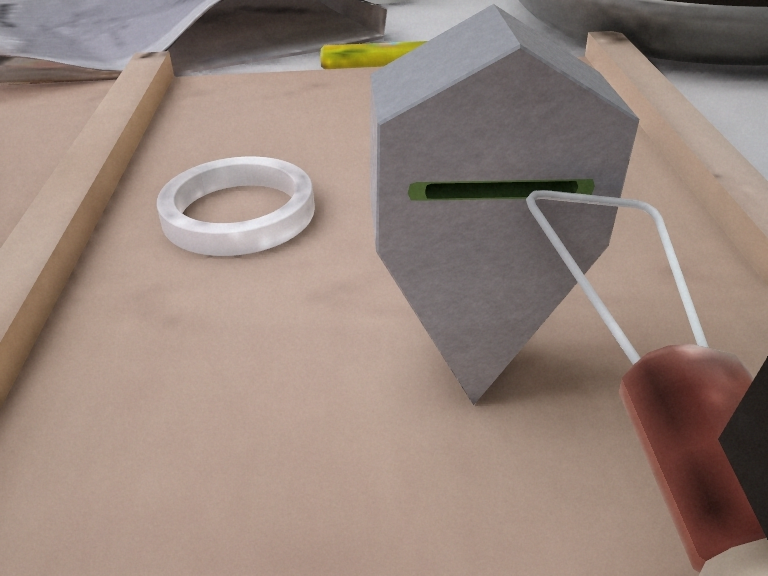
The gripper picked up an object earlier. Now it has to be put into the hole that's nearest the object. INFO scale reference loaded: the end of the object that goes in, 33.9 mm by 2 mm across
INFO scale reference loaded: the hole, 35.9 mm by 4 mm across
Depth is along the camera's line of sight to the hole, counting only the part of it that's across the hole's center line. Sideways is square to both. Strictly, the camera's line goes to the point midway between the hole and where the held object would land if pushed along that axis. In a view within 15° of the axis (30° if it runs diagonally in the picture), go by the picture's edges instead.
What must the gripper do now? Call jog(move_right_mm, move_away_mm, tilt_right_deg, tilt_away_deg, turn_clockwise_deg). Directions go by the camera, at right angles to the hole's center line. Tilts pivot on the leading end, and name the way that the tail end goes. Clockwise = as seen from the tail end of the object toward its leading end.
jog(-16.9, -11.0, 2, -10, -11)
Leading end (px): (589,196)
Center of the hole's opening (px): (501,189)
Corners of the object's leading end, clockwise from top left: (532,186), (646,199), (642,205), (529,192)
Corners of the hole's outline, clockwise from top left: (425,183), (579,180), (576,196), (424,198)
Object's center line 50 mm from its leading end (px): (675,368)
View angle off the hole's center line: 32 degrees
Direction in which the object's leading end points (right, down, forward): [-0.12, -0.72, 0.68]
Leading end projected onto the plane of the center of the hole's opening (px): (586,191)
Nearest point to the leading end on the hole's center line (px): (503,194)
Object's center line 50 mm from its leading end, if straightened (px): (672,337)
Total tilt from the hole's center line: 10 degrees
